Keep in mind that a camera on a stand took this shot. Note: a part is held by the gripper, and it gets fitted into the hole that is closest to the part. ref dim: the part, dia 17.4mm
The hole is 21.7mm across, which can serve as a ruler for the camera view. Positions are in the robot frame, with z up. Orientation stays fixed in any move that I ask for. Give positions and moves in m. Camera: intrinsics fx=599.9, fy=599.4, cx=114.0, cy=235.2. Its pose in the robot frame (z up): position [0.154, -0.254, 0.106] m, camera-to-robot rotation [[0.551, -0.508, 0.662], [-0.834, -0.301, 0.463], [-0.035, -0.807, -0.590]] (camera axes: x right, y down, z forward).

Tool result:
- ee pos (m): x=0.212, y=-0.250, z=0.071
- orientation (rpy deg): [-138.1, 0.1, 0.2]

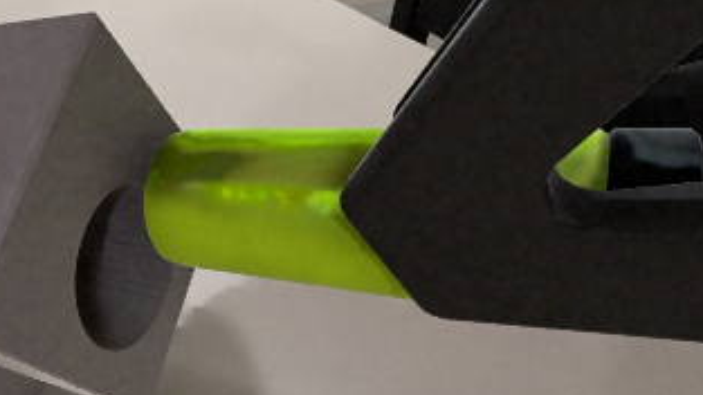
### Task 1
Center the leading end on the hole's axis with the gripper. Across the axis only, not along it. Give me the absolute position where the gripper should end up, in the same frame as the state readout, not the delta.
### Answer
x=0.203, y=-0.251, z=0.065
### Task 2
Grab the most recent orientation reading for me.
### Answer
[-138.1, 0.1, 0.2]
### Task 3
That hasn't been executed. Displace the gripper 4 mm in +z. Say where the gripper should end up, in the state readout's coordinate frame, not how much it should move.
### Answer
x=0.212, y=-0.250, z=0.075
